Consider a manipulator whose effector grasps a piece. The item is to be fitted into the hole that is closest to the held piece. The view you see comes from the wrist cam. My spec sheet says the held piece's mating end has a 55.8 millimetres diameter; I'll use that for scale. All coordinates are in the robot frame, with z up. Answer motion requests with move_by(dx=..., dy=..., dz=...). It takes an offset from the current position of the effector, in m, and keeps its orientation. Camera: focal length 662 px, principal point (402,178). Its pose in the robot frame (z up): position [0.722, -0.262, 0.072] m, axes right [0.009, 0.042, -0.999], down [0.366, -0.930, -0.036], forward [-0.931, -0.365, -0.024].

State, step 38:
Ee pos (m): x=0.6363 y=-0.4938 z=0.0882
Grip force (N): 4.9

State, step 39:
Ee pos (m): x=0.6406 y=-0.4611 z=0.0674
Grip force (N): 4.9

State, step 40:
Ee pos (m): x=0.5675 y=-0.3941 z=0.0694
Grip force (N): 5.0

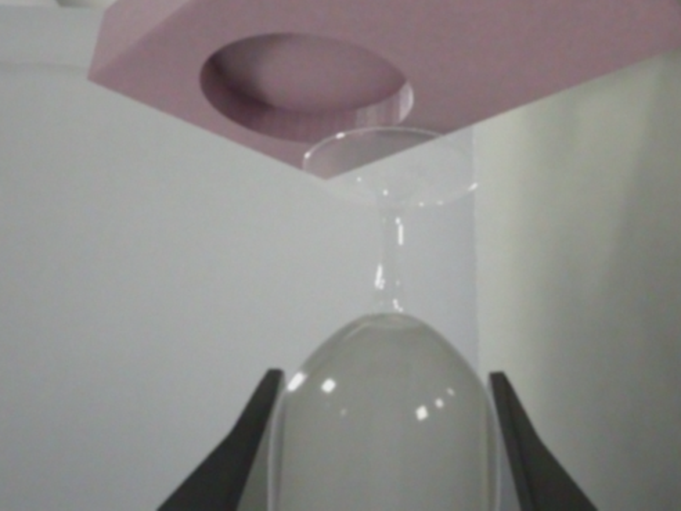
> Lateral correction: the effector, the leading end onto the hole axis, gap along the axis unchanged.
move_by(dx=0.0233, dy=0.0236, dz=0.0241)
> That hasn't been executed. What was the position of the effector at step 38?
x=0.6363 y=-0.4938 z=0.0882
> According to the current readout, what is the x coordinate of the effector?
0.5675
